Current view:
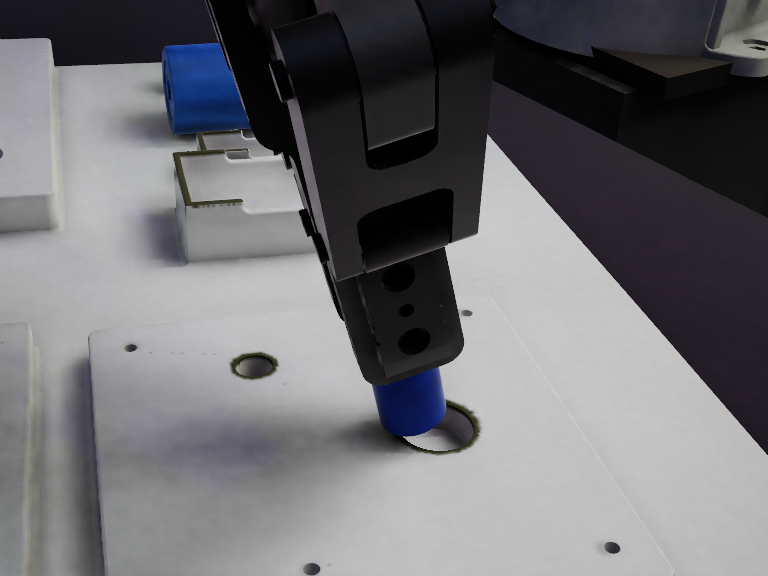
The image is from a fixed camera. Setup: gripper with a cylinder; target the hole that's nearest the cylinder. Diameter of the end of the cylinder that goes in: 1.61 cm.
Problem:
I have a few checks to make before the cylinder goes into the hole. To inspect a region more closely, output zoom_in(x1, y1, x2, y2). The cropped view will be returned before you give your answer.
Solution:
zoom_in(300, 310, 520, 530)
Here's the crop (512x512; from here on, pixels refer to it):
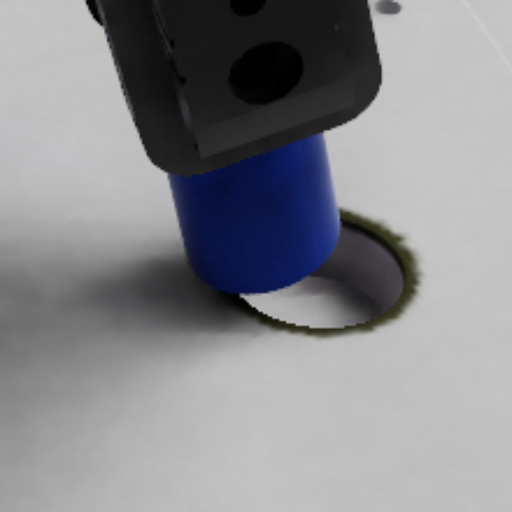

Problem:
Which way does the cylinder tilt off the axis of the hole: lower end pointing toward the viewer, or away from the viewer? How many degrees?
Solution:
away, 8 deg

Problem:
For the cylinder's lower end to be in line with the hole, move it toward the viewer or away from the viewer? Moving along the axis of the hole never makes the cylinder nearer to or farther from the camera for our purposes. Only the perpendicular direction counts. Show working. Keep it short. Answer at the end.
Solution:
Lower end at (264, 240), hole at (315, 268)
Gap along the axis ≈ 4.7 mm
Pushed straight in, it lands at (260, 277)
Its miss has a component of 14.9 px toward the viewer
Scale that way ≈ 6.27 px/mm
Offset = 14.9 / 6.27 = 2.4 mm
=> away

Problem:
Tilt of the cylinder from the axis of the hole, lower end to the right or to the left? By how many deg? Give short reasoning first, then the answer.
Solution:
Lower end at (264, 240)
10 mm back along its center line: (248, 168)
If it were straight, that would be at (271, 159)
The difference has a component of 21.3 px to the left
At about 10.32 px/mm, that's 21.3 / 10.32 = 2.1 mm
Its back end leans asin(2.1 / 10) = 12° that way, so its lower end points to the right
=> right, 12 deg
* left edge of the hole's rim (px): (227, 259)
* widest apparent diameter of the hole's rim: 179 px
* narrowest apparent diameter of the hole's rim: 111 px
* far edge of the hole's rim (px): (320, 214)
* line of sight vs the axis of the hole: 51 deg
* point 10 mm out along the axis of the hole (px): (323, 189)
